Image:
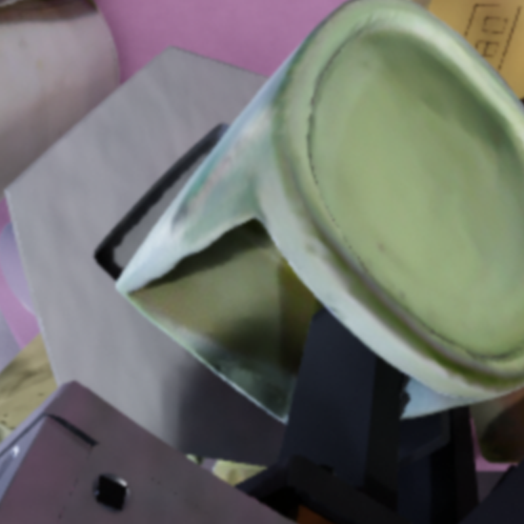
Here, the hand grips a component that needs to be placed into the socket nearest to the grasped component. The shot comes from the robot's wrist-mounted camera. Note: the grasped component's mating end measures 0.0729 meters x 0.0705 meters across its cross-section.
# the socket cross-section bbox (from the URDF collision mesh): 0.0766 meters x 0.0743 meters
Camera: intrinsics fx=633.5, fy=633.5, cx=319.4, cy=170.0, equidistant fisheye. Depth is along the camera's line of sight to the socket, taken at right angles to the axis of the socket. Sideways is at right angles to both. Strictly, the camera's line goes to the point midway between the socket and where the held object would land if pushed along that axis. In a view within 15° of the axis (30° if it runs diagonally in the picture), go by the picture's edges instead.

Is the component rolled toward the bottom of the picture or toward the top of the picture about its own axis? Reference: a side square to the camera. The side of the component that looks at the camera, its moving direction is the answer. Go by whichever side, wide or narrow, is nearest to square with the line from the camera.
Down
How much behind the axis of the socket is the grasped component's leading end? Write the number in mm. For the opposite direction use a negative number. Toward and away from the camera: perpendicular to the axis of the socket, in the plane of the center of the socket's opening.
-8.1
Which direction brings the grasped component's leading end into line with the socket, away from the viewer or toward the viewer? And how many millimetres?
8.1 mm away
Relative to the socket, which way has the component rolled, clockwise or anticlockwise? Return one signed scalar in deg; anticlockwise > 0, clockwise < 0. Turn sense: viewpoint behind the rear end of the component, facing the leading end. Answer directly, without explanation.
5
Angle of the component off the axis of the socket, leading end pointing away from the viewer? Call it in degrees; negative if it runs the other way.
-16
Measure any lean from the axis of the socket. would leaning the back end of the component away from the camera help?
no
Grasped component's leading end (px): [253, 277]
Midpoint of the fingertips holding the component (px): [385, 322]
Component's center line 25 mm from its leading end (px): [297, 256]
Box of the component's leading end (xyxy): [105, 136, 368, 429]
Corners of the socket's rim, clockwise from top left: [85, 251], [224, 115], [366, 252], [246, 400]
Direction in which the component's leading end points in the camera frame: [-0.58, 0.37, 0.72]
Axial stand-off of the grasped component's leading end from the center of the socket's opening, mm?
Hard to tell from this far: probably 17 to 42 mm. A closer look would settle it.
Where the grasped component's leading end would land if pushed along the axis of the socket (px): [230, 289]
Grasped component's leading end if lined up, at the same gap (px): [257, 236]
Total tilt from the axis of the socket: 16°
